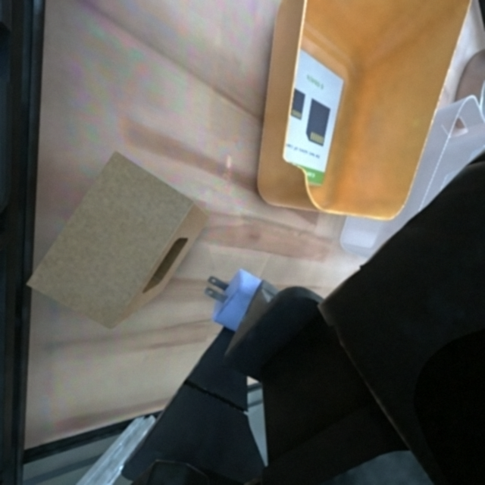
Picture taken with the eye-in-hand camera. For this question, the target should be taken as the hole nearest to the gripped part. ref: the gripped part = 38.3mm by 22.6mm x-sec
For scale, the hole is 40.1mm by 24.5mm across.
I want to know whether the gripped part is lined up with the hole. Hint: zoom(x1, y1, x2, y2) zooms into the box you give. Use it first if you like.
zoom(120, 160, 320, 360)
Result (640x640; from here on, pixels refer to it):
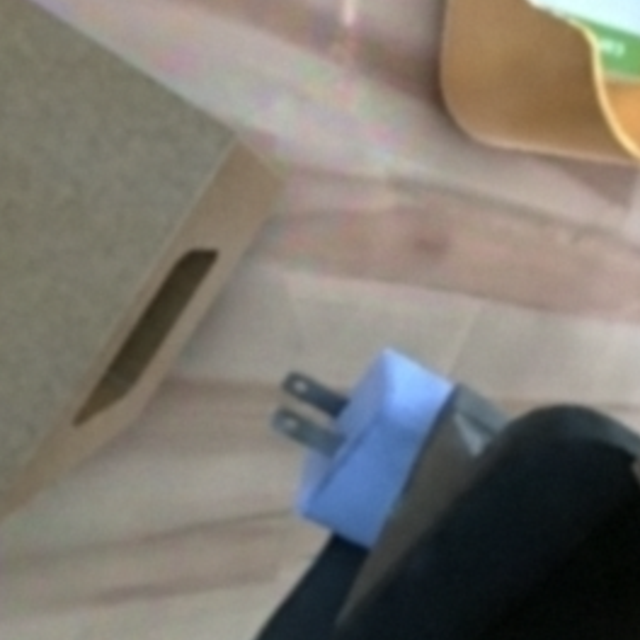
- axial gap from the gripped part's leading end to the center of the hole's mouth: 29 mm
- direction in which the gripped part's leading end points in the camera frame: [-0.82, -0.52, -0.23]
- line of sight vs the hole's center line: 76 deg
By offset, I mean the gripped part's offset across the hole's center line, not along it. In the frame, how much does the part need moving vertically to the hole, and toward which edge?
2 mm, toward the bottom edge
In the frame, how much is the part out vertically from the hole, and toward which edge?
2 mm, toward the top edge
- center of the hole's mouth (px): (153, 330)
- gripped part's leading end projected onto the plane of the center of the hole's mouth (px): (163, 324)
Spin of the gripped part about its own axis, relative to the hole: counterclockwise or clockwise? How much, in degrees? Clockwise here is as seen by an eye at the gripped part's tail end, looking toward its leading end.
counterclockwise, 17 deg
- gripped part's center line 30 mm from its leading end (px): (392, 453)
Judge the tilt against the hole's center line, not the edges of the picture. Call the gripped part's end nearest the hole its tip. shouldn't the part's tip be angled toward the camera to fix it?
no
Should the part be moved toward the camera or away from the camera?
toward the camera
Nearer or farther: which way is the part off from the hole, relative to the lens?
Farther
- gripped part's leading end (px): (280, 394)
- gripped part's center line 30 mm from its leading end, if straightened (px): (394, 463)
